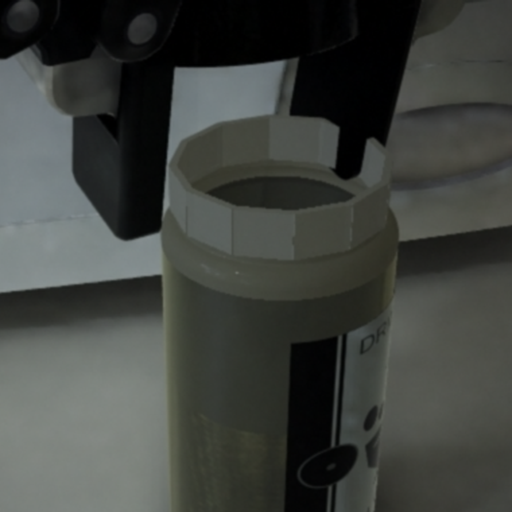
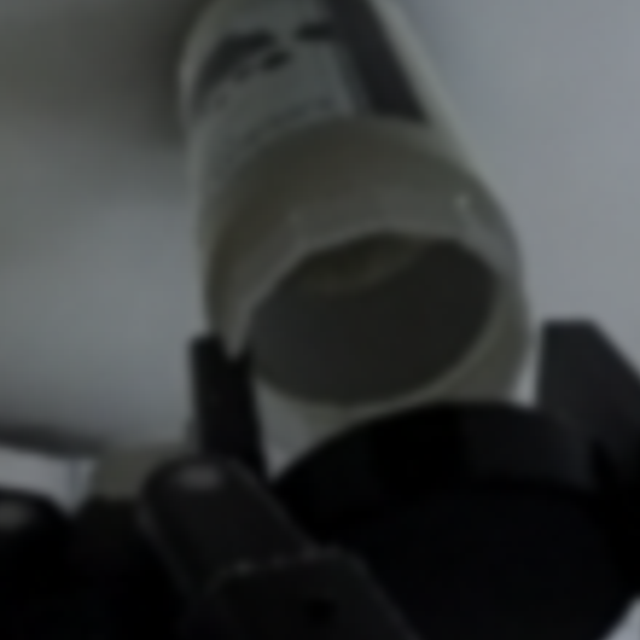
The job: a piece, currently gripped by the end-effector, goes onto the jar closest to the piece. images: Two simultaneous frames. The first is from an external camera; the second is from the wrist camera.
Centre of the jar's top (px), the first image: (280, 160)
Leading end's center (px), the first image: (231, 30)
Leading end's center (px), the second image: (433, 534)
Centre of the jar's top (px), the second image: (382, 356)
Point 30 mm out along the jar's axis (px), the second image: (429, 523)
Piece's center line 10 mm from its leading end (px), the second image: (448, 603)
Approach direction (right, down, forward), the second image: [-0.04, -0.51, 0.86]
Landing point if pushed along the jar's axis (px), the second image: (403, 424)
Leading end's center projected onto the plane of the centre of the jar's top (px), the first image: (231, 142)
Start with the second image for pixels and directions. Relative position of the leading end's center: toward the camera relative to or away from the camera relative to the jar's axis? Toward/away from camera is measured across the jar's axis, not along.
Away
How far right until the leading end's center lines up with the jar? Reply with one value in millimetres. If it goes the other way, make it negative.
-0.1
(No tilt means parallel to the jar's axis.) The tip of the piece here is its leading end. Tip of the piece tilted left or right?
Right
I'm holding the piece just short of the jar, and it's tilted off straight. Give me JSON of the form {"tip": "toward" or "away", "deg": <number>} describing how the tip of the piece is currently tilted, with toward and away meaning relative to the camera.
{"tip": "toward", "deg": 7}
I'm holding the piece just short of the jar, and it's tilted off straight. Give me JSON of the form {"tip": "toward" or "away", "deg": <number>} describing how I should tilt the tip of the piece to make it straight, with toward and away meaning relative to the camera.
{"tip": "away", "deg": 7}
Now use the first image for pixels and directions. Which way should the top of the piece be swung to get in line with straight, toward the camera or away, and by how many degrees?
Toward the camera, 6°
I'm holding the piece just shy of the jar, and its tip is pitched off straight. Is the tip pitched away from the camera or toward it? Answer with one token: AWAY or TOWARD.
TOWARD
